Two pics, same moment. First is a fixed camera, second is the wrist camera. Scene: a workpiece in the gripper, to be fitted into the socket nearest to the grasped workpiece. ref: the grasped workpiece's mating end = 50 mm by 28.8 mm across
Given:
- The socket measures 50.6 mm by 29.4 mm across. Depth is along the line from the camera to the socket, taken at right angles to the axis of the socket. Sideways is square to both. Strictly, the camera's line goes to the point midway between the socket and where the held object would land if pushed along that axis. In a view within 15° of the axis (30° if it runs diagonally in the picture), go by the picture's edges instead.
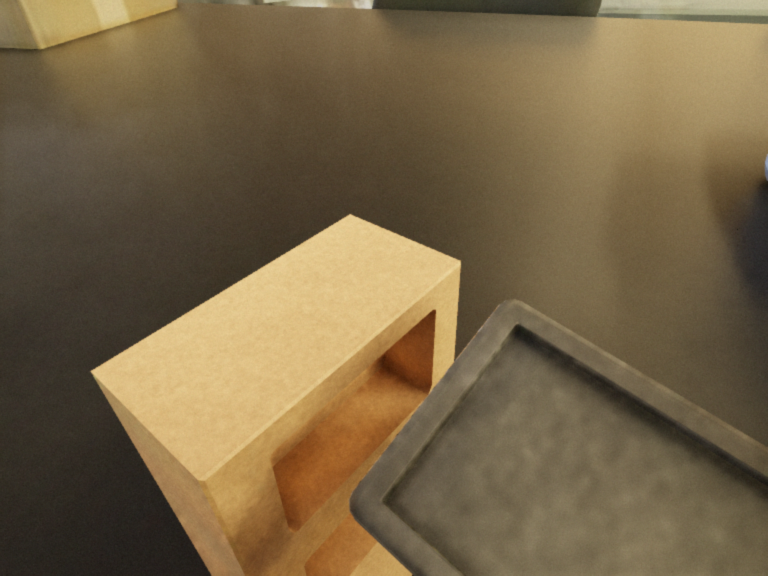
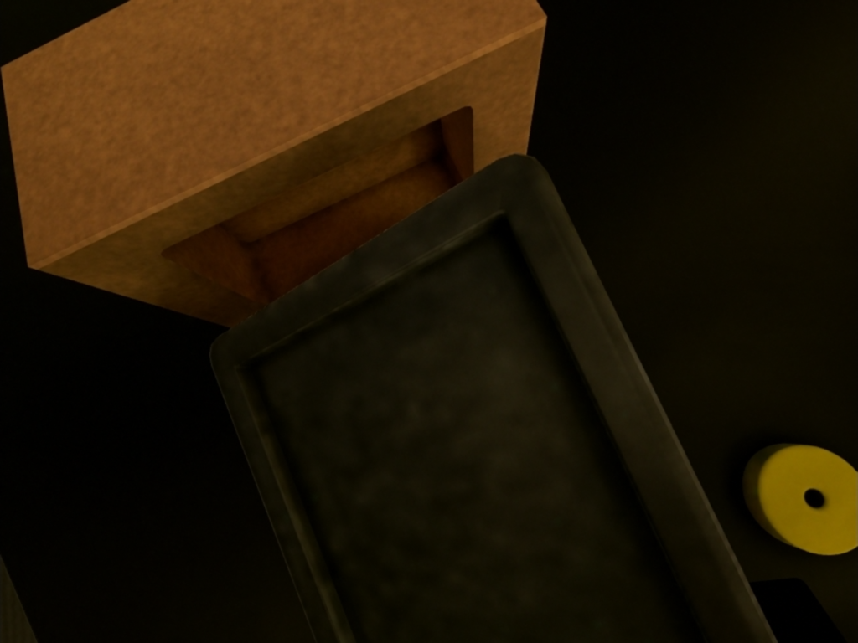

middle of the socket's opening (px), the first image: (367, 416)
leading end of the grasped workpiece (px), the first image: (435, 414)
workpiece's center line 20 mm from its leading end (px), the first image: (522, 479)
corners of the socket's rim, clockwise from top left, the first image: (266, 457), (435, 307), (432, 390), (291, 536)
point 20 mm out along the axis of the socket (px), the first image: (441, 467)
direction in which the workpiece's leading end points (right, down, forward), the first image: [-0.75, -0.49, 0.44]
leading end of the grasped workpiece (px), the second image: (387, 272)
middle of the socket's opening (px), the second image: (345, 227)
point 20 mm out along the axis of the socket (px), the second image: (384, 327)
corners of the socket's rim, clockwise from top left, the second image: (151, 254), (471, 103), (477, 208), (265, 305)
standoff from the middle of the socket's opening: 14.8 mm
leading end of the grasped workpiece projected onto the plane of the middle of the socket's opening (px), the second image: (354, 191)
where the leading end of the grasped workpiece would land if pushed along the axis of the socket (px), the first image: (379, 379)

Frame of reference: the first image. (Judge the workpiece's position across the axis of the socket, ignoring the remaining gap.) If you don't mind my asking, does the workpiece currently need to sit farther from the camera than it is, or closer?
farther

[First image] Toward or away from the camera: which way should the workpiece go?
Away from the camera

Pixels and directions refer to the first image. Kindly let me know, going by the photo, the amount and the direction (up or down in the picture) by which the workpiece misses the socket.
Up, 8.2 mm

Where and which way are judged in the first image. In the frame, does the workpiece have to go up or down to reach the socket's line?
It has to go down in the frame.

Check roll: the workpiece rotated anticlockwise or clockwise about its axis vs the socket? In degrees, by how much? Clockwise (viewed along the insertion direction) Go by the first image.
20° anticlockwise

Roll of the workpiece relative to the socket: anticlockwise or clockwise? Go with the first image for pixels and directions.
anticlockwise

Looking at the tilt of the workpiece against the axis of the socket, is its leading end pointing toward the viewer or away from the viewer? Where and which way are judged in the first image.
toward

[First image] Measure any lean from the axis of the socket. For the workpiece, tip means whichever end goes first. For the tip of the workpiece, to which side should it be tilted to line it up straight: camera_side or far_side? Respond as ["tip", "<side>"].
["tip", "far_side"]

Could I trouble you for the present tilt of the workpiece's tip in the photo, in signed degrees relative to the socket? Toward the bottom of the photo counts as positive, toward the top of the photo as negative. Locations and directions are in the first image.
-4°

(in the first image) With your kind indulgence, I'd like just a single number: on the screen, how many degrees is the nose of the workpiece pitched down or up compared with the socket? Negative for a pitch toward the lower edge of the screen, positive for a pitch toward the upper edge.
+4°
